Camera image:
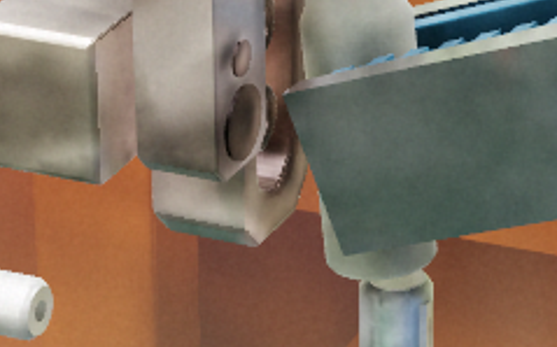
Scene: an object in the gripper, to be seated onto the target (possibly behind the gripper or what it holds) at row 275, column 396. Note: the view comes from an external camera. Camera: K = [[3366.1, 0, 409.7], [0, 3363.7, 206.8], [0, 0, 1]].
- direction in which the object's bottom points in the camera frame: [0.09, 0.92, 0.39]
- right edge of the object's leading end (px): [437, 254]
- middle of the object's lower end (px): [382, 259]
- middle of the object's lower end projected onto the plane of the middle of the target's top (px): [382, 286]
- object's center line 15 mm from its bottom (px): [367, 118]
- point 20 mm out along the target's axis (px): [396, 92]
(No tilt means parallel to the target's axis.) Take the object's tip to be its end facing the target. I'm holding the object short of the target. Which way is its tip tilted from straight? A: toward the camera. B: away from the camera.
A
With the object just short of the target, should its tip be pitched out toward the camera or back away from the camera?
Back away from the camera
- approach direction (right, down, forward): [0.00, 0.90, 0.44]
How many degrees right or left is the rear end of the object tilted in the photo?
6° left.
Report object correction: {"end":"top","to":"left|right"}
{"end":"top","to":"right"}
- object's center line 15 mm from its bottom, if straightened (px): [382, 120]
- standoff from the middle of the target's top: 3.1 mm
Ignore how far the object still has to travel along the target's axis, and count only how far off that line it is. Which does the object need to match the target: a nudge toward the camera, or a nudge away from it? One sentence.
It needs a nudge away from the camera.
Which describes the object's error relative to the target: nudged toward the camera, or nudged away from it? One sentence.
It's nudged toward the camera.
